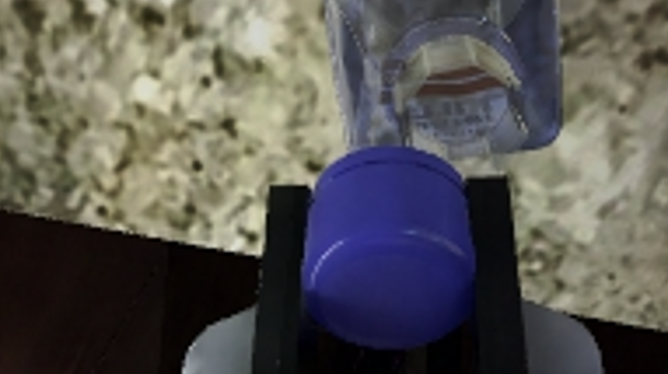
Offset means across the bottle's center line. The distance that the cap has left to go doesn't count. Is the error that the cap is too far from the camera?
Yes

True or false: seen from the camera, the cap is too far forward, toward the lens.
False

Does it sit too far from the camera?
Yes.

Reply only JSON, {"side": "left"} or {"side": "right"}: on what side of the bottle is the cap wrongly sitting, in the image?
{"side": "left"}

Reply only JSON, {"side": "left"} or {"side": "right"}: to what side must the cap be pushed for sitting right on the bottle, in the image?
{"side": "right"}

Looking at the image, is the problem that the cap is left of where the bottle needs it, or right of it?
It's left of it.

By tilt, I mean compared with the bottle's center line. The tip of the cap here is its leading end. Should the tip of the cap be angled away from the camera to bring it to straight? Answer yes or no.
yes

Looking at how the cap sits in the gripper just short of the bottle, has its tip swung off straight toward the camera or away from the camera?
Its tip has swung 16° toward the camera.
